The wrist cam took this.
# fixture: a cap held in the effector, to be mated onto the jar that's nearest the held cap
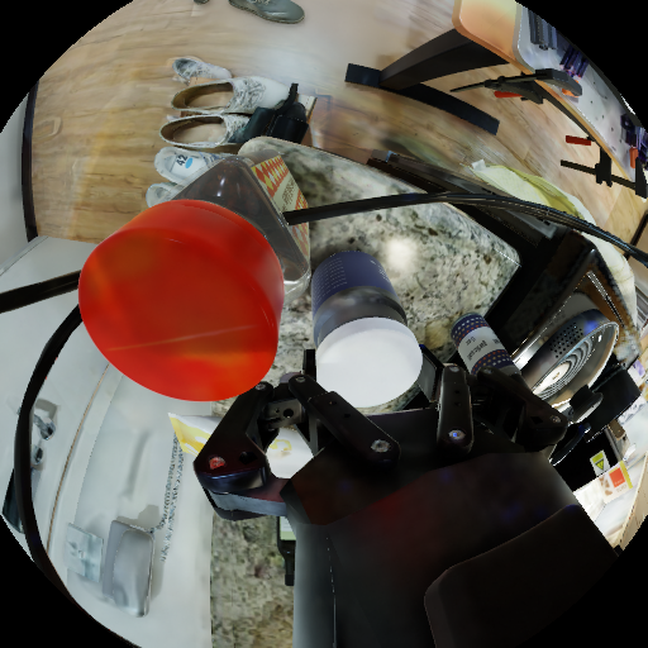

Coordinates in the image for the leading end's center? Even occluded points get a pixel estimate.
(367, 361)

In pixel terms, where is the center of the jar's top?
(365, 351)

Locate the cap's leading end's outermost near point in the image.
(356, 318)

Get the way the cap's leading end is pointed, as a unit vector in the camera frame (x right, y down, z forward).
[-0.03, -0.57, 0.82]

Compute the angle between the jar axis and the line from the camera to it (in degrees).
49°

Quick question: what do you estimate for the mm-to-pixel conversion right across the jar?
1.6

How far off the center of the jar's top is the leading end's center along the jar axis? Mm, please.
5.4 mm

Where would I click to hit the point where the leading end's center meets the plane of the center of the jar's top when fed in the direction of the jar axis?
(365, 355)

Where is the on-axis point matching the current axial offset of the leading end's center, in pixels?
(367, 357)

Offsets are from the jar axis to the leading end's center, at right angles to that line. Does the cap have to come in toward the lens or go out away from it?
in

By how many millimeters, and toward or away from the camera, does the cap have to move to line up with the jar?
3.6 mm toward the camera.

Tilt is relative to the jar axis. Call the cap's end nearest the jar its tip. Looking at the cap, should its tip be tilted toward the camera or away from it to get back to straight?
toward

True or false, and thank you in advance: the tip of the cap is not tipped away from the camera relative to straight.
False

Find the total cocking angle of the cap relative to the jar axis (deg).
7°
